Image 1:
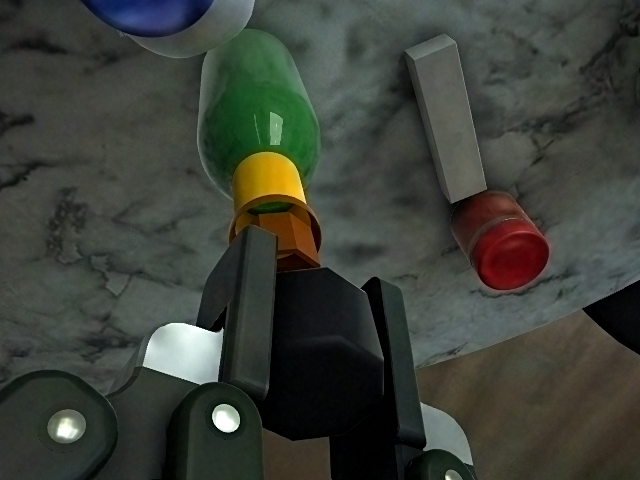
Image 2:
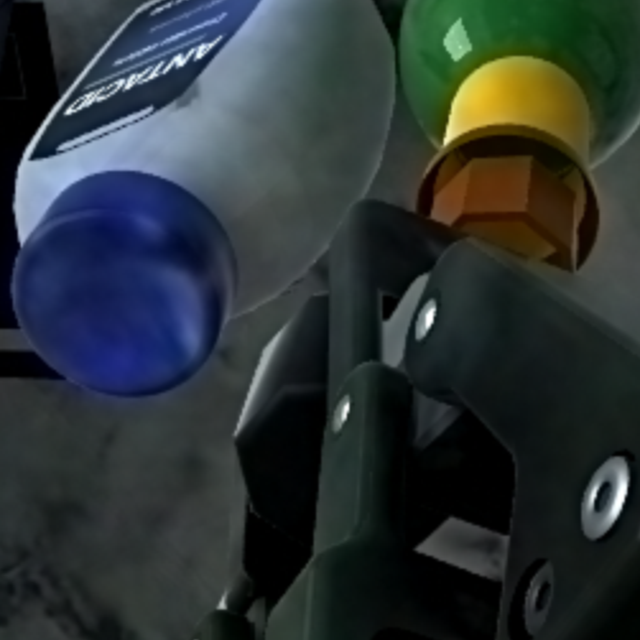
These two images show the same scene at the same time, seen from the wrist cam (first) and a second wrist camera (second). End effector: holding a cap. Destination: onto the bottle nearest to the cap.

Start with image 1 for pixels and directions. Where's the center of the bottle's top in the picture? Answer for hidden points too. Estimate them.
(282, 281)
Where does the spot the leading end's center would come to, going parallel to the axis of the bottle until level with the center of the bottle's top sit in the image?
(290, 238)
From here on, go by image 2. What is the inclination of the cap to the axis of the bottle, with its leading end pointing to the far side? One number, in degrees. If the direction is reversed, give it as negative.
-4
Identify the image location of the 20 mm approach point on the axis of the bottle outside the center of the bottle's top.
(487, 353)
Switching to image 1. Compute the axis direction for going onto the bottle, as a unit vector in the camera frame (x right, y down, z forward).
[-0.16, -0.56, 0.82]
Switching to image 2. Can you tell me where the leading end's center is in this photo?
(372, 370)
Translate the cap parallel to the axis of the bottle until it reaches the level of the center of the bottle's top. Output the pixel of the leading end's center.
(399, 263)
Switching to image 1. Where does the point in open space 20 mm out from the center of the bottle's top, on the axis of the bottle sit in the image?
(290, 335)
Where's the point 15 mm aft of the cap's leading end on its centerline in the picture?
(311, 369)
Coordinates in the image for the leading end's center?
(305, 314)
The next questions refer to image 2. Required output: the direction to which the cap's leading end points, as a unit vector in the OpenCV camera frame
[0.19, -0.53, 0.83]
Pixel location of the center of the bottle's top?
(497, 278)
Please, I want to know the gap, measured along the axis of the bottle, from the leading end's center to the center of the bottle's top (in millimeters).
28.2
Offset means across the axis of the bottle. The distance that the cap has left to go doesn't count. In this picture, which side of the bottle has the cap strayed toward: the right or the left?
It has strayed toward the left.
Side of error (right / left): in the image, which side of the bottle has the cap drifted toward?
Left
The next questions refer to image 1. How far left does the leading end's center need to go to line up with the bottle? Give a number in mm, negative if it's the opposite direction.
4.0
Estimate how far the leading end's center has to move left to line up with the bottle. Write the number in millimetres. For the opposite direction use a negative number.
4.0
